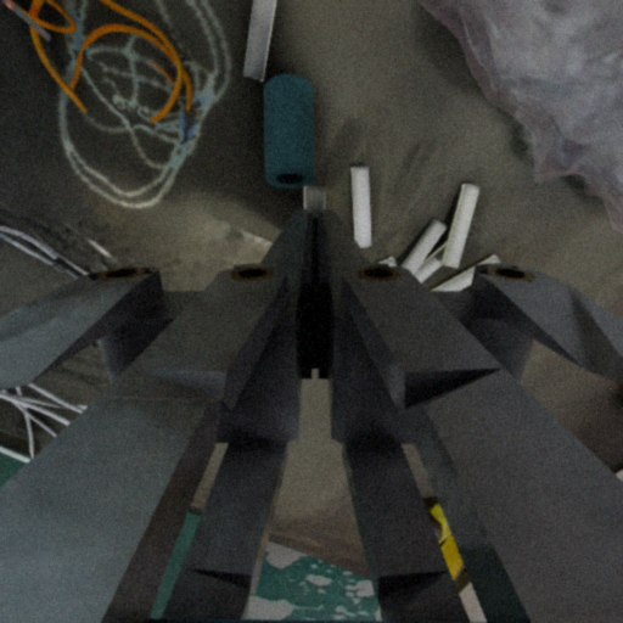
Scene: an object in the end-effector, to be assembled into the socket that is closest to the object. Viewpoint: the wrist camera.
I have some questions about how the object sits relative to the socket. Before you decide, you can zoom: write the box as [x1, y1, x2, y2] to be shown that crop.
[240, 110, 370, 240]
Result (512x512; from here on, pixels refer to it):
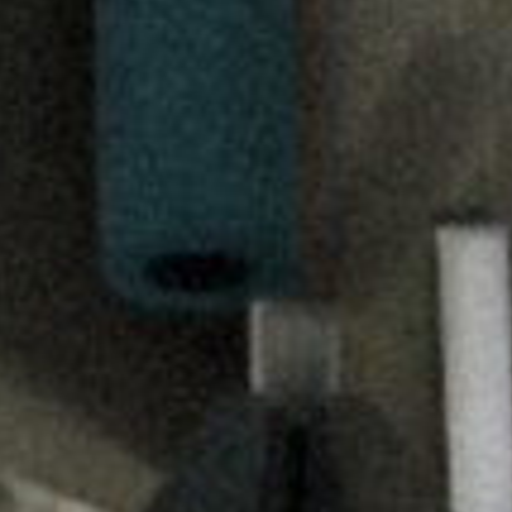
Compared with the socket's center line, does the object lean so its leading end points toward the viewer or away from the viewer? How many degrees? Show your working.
If it were straight, the object would be seen about 67° from end-on
It's seen about 87° from end-on
Its tail end leans 87 - 67 = 20° away from the viewer, so its leading end points toward the viewer
Answer: Toward, 20 degrees
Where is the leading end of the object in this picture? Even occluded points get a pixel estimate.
(294, 300)
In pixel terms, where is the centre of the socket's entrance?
(198, 273)
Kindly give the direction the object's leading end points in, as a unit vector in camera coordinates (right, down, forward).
[-0.01, -0.96, -0.28]
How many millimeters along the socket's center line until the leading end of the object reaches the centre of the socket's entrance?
3.5 mm
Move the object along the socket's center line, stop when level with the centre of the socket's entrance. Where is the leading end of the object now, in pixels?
(293, 262)
